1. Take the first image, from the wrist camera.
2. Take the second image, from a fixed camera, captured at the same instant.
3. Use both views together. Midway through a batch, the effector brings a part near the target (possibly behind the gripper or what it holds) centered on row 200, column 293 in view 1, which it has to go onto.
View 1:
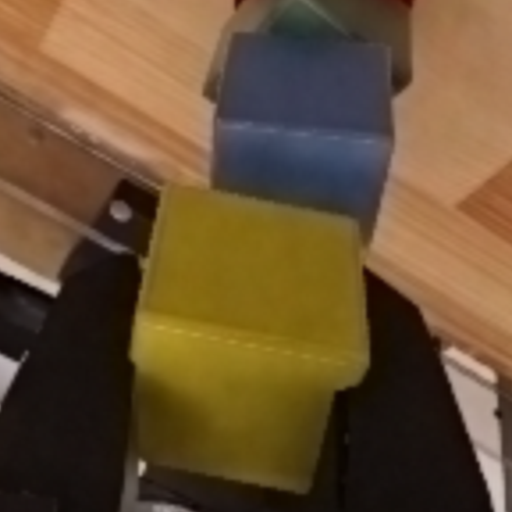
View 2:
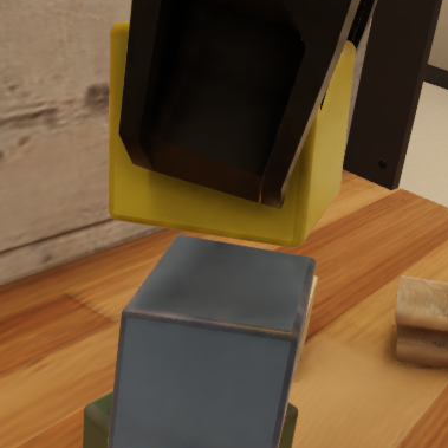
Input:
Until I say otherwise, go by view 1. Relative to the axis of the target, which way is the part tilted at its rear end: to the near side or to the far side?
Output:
near side
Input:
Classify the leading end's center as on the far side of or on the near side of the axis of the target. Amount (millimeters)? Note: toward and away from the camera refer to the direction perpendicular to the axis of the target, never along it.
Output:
0.5 mm to the far side
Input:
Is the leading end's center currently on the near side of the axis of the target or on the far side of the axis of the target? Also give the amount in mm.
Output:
0.5 mm to the far side
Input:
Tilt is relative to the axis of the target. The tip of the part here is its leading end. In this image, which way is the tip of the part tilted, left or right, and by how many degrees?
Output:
Left, 4 degrees
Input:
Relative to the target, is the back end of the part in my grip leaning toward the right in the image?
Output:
Yes
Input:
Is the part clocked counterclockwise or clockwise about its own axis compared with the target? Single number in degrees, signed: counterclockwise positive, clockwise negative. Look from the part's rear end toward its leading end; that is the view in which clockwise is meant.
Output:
-8
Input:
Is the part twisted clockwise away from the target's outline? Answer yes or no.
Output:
Yes
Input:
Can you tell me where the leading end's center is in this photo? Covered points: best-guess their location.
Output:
[242, 270]
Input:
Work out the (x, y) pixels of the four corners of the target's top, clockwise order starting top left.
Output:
[210, 119], [397, 140], [366, 273], [207, 251]
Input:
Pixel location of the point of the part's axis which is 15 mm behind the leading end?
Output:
[235, 338]
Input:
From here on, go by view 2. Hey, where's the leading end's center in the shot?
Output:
[237, 206]
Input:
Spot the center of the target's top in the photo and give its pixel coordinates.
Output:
[232, 279]
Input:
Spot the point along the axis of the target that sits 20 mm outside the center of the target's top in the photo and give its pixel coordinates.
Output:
[246, 182]
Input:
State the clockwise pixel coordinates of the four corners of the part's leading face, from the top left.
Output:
[103, 221], [188, 170], [340, 194], [301, 252]
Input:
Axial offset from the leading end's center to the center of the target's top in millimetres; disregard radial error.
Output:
18.0 mm
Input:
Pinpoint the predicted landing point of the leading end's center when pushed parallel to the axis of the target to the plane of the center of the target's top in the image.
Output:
[224, 296]
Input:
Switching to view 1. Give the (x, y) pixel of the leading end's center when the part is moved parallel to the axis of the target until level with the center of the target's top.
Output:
[258, 197]
